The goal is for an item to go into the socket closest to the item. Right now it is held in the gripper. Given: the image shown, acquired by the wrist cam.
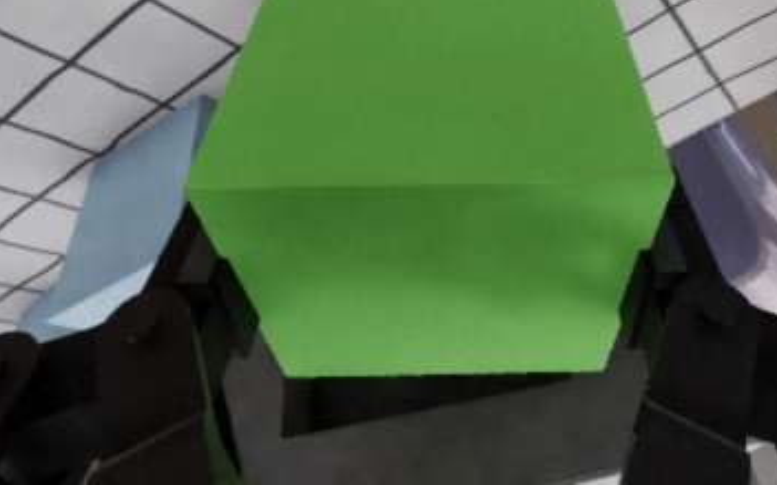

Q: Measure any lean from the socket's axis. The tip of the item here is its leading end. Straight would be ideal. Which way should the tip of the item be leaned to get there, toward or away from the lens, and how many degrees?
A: Away from the lens, 6°
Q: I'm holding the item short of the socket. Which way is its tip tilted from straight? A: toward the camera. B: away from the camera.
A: A
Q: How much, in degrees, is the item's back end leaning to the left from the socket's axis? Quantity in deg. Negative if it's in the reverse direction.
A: -2
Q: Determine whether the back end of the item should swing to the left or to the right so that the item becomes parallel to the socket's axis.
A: Left
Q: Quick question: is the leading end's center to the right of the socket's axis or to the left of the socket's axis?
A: Right
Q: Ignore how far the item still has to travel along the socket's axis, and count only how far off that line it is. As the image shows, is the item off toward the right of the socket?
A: Yes
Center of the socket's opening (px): (415, 266)
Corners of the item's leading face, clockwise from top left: (335, 133), (561, 130), (604, 372), (285, 378)
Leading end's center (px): (447, 232)
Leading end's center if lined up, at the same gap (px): (408, 233)
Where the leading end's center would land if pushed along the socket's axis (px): (451, 266)
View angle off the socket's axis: 23 degrees
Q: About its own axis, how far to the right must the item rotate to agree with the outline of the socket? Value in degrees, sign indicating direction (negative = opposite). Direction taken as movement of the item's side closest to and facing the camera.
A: 9
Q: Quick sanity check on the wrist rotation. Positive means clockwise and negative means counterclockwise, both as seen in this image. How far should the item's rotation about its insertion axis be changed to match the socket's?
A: -9°
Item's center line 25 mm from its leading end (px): (444, 175)
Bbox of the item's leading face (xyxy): [285, 130, 604, 378]
